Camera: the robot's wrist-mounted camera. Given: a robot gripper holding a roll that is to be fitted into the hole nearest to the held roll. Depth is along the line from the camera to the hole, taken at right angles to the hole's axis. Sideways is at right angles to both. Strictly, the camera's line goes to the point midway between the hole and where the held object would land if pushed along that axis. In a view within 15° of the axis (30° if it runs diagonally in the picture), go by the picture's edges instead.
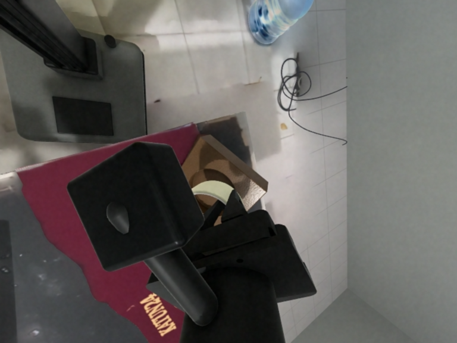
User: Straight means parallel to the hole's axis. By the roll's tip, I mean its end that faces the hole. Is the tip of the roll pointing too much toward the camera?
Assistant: No
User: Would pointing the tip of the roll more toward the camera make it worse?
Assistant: No
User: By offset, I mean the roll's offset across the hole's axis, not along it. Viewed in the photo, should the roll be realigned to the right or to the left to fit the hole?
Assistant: Left
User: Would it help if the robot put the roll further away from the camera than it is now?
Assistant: Yes
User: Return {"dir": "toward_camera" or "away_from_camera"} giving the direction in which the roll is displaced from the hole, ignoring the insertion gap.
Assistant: {"dir": "toward_camera"}
